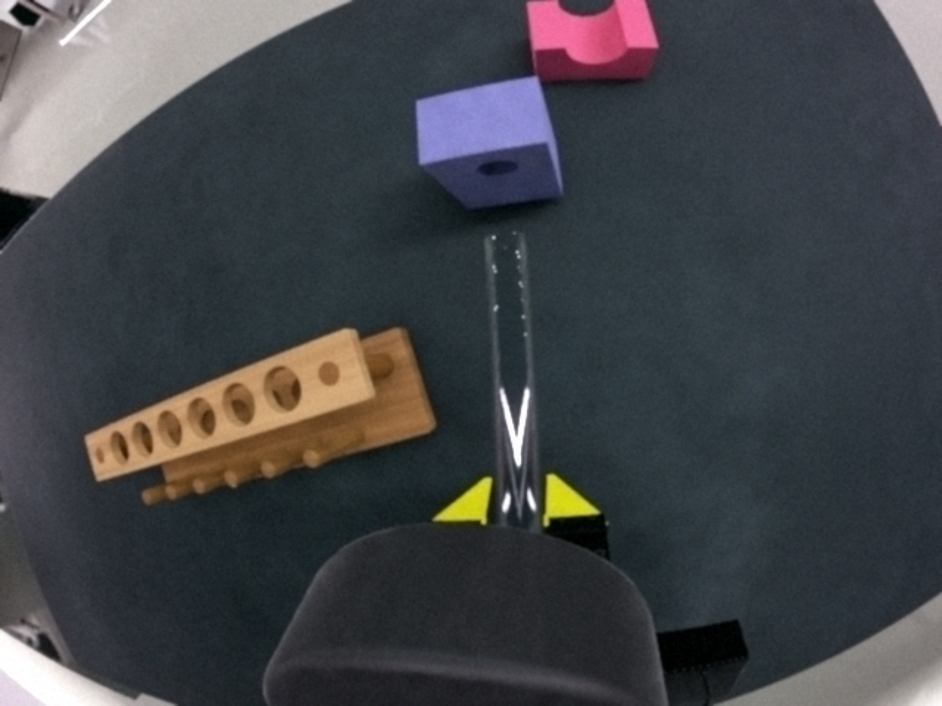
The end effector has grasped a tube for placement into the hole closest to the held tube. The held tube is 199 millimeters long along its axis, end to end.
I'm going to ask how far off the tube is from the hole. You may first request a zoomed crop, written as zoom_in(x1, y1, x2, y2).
zoom_in(350, 110, 620, 380)
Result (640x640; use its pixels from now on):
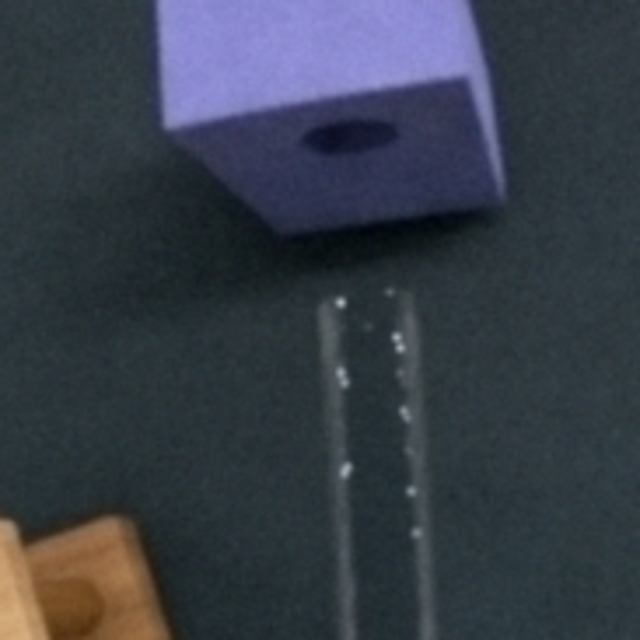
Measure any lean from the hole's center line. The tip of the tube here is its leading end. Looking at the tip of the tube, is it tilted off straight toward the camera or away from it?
Away
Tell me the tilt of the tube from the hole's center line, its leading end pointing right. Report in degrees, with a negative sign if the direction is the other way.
1
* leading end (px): [367, 306]
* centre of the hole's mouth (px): [350, 137]
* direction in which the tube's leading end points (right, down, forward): [-0.04, -0.98, 0.21]
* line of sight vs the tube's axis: 64°
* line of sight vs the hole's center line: 68°
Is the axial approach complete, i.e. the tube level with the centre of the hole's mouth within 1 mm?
no
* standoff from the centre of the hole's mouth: 36 mm
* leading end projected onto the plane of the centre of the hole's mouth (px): [351, 141]
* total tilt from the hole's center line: 13°
